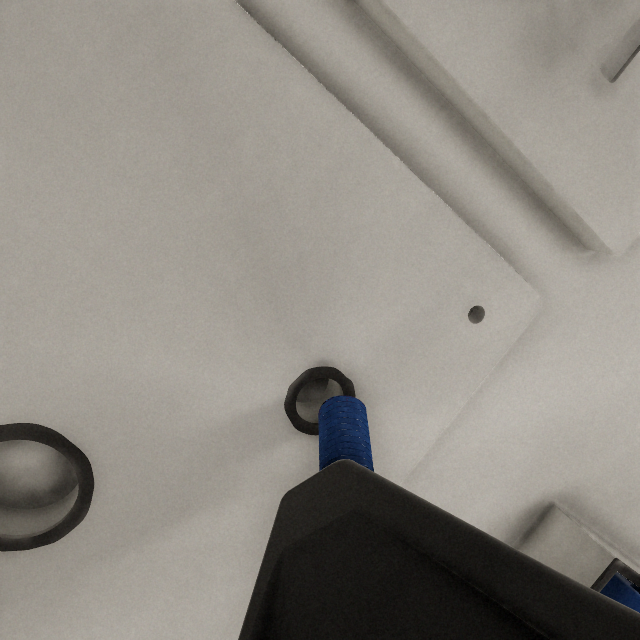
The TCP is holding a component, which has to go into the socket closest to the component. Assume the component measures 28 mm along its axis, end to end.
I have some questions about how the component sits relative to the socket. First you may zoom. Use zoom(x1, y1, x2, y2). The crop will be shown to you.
zoom(250, 340, 380, 470)
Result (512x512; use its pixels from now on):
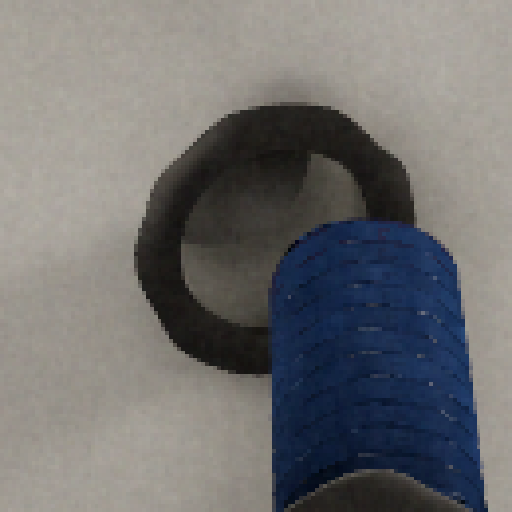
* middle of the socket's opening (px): (278, 243)
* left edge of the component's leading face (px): (267, 277)
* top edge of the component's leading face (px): (365, 206)
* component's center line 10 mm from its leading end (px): (375, 452)
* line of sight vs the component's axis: 41°
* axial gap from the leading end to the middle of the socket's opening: 3.7 mm
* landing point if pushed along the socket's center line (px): (337, 248)
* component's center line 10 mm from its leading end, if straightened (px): (443, 389)
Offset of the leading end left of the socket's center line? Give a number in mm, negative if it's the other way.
-2.7
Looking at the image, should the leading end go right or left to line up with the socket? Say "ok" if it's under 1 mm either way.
left
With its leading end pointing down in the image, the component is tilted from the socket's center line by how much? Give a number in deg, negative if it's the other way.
-16
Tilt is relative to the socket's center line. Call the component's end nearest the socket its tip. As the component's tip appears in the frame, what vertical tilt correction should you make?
Tip tilted down
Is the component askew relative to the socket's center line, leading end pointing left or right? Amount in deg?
right, 14°
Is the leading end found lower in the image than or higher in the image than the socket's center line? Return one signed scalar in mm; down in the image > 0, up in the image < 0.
+0.5
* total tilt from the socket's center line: 22°
